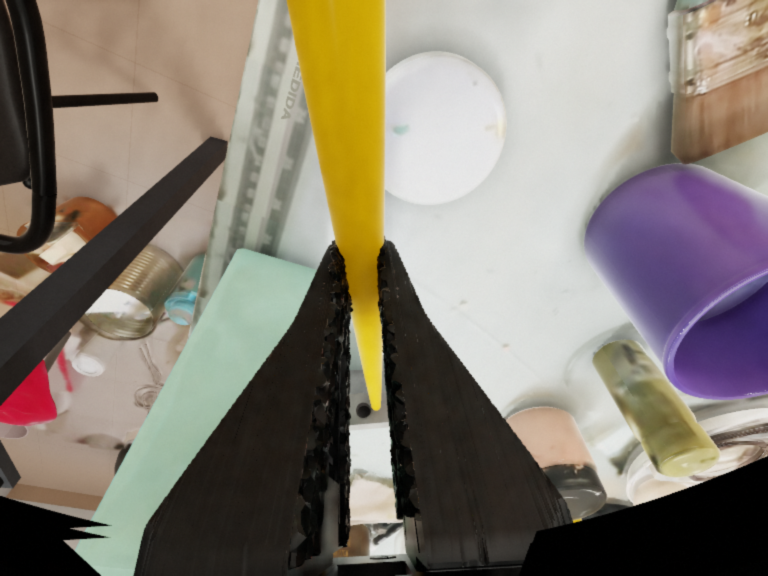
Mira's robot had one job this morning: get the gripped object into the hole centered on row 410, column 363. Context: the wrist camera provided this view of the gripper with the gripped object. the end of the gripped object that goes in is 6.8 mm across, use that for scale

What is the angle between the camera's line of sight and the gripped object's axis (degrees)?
14°
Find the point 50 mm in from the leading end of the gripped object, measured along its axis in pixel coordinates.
[373, 381]
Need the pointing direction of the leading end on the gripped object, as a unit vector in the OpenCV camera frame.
[0.01, 0.52, 0.85]
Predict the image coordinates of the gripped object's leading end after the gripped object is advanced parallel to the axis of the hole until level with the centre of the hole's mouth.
[376, 405]
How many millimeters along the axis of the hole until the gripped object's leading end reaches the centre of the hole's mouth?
Hard to tell from nearly end-on: about 0 to 22 mm. A side view would settle it.
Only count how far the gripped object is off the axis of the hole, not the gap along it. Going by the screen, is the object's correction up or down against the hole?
The correction is down on the screen.
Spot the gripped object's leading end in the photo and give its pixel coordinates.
[376, 405]
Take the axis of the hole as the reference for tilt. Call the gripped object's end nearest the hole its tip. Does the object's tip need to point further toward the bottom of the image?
No
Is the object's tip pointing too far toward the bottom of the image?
Yes
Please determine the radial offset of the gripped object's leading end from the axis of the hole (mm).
8.6 mm
